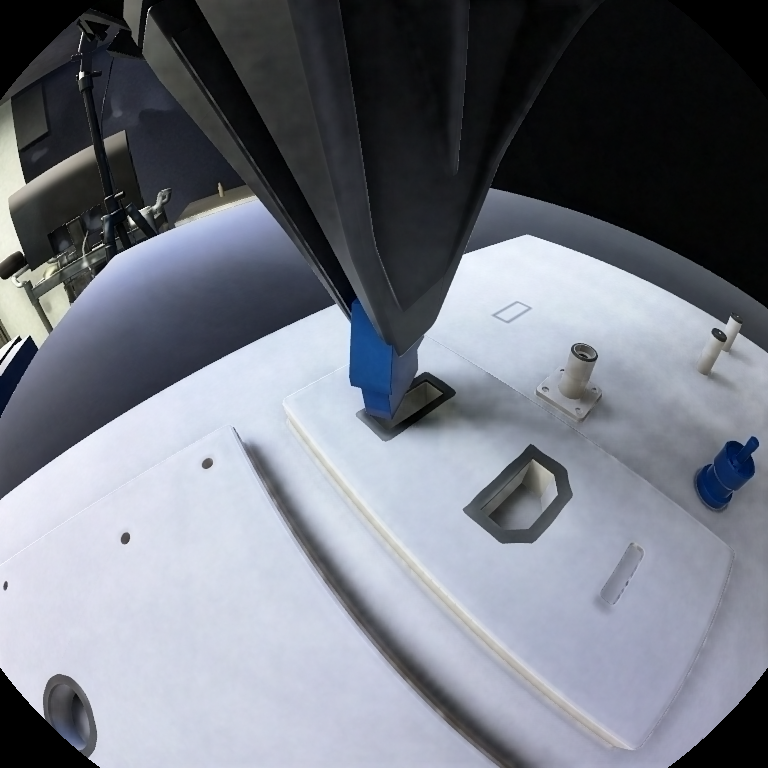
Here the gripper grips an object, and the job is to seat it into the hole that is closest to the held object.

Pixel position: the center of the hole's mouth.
(407, 403)

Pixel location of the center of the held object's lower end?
(393, 390)

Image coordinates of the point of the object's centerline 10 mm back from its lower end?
(390, 358)

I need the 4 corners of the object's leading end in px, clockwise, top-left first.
(395, 364), (418, 369), (391, 420), (366, 413)

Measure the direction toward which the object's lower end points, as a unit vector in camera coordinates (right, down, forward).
[0.10, 0.73, 0.67]

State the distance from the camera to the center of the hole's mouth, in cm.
8.4 cm

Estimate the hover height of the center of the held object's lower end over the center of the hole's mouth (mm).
4.7

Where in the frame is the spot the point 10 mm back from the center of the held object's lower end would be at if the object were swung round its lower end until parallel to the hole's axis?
(391, 357)

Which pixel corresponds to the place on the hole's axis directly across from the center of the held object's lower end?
(407, 389)

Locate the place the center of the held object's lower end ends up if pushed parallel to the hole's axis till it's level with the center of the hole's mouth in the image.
(395, 403)

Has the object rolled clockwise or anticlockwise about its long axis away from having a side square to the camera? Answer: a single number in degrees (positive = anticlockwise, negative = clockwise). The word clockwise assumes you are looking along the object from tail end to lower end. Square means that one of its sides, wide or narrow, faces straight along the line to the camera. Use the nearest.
-26

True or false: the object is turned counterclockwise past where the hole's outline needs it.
True

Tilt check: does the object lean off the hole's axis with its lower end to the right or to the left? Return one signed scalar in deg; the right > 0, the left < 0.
+1

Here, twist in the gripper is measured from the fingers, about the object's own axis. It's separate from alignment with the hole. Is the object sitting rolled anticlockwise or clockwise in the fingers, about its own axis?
anticlockwise

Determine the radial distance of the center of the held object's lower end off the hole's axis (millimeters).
3.3
